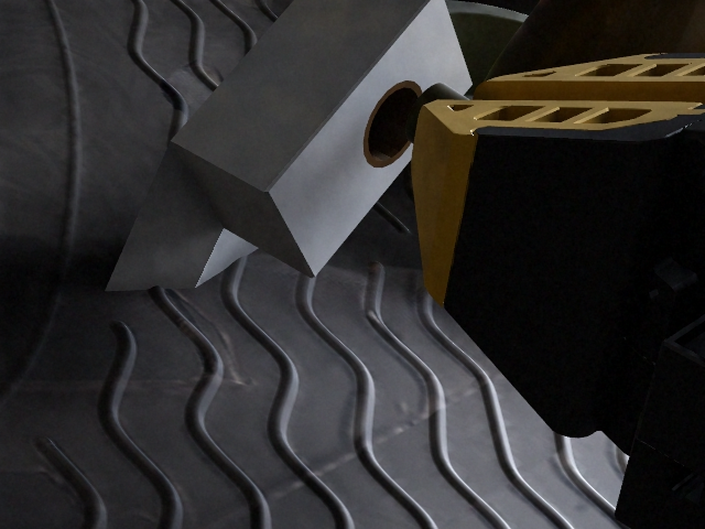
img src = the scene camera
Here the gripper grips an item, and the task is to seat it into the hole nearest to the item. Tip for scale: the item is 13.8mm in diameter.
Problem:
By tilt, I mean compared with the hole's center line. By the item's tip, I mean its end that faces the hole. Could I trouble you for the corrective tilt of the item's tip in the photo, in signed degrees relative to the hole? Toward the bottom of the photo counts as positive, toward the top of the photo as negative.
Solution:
+4°

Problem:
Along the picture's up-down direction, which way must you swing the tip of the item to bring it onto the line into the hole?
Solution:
Downward

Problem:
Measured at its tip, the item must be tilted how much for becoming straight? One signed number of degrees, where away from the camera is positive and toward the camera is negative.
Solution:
+3°

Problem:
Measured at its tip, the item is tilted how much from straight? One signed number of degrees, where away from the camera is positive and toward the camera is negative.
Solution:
-3°

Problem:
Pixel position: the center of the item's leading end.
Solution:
[426, 112]

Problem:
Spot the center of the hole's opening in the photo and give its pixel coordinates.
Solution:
[394, 124]

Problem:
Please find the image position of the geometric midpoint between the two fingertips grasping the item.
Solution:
[447, 113]

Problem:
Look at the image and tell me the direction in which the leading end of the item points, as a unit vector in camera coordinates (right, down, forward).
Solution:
[-0.74, -0.49, 0.45]

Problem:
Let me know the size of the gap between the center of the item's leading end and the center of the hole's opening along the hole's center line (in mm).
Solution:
5

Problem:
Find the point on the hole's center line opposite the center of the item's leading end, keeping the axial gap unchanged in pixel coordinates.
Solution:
[414, 134]

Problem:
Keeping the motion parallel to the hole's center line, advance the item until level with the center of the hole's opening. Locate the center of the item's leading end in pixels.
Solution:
[406, 102]
